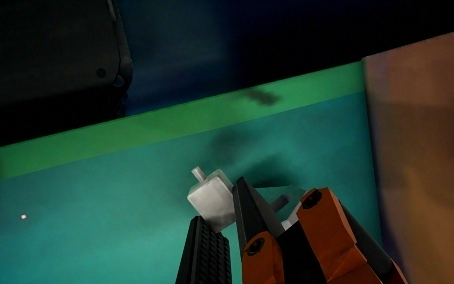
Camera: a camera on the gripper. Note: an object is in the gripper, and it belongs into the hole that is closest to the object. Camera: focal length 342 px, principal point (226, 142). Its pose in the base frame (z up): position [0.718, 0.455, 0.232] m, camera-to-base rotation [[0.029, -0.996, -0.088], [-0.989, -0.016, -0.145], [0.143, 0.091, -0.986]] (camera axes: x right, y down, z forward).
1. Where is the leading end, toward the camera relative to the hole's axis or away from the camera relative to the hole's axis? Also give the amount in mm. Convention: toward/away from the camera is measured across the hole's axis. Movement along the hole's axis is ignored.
toward, 16 mm

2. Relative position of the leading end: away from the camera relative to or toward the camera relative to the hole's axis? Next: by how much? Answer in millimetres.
toward, 16 mm

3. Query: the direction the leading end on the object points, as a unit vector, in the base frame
[-0.78, -0.63, -0.02]

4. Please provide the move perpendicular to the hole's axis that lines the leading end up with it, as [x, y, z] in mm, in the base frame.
[11.9, -14.9, -15.8]

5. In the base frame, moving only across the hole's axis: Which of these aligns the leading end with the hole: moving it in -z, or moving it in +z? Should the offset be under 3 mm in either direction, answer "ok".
-z

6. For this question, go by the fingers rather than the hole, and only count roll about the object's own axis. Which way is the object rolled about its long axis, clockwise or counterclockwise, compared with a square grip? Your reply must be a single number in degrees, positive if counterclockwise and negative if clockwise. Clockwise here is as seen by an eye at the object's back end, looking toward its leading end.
-5

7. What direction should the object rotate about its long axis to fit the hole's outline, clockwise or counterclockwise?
counterclockwise

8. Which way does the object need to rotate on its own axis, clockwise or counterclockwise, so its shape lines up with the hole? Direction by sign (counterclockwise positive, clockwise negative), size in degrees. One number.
19

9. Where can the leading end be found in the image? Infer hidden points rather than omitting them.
(232, 219)

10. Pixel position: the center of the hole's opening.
(272, 208)

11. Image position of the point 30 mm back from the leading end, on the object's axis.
(194, 170)

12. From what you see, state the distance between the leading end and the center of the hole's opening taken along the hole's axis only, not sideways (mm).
15 mm

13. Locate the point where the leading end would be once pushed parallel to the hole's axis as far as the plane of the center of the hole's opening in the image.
(250, 242)

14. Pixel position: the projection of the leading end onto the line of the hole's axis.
(256, 187)
